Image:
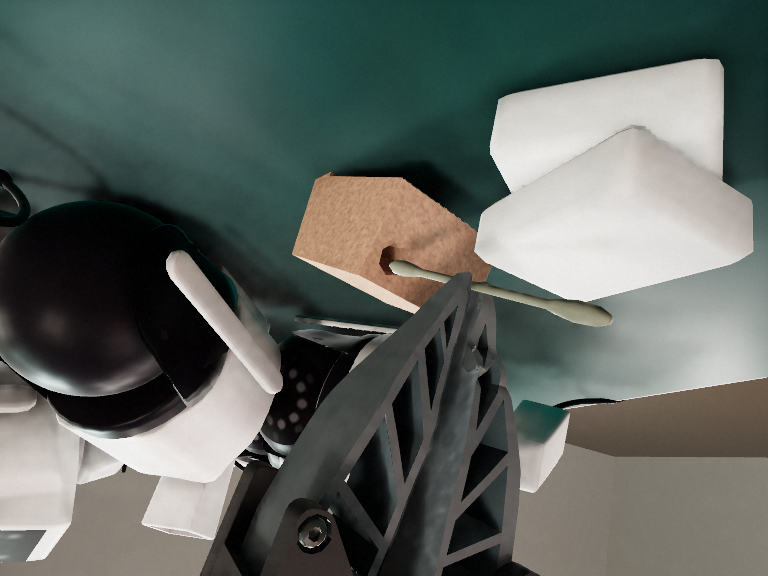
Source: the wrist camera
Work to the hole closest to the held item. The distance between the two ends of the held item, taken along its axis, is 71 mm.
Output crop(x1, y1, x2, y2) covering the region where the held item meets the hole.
crop(320, 180, 470, 330)
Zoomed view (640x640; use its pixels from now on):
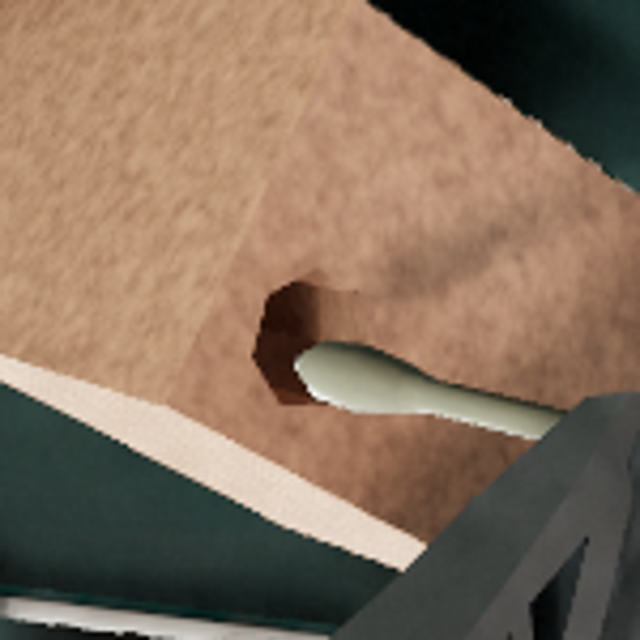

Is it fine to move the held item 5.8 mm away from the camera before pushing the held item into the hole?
Yes. It's already straight, so go ahead.

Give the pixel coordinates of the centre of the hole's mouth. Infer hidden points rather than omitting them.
(311, 340)

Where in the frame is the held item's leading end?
(307, 364)

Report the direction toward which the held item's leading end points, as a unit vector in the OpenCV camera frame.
[-0.55, -0.18, 0.82]

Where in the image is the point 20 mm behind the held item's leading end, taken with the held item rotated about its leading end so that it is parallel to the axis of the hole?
(489, 411)

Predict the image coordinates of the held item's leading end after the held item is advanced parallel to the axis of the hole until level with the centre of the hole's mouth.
(241, 347)
